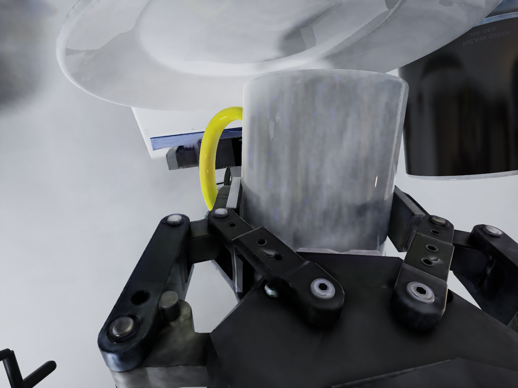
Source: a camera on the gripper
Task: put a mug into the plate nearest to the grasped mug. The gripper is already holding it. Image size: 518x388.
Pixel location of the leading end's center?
[321, 86]
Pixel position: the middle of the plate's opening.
[273, 71]
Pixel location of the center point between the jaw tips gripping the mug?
[307, 186]
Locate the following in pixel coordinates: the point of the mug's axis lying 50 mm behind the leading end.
[313, 181]
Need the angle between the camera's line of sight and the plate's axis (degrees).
74°
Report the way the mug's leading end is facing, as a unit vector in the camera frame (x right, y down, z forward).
[0.03, -0.98, -0.22]
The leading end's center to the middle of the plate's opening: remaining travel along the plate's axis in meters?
0.0129 m
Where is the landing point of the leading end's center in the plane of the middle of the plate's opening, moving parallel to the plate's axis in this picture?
[318, 60]
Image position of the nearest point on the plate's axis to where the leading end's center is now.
[277, 96]
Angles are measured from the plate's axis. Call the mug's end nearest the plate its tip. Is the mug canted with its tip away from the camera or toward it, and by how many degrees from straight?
Tip toward the camera, 2°
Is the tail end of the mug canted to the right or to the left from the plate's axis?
Left
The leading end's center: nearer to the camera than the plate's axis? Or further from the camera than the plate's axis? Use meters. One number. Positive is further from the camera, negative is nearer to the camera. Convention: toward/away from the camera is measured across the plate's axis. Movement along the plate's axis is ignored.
-0.0018
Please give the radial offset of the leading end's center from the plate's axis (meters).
0.0235 m
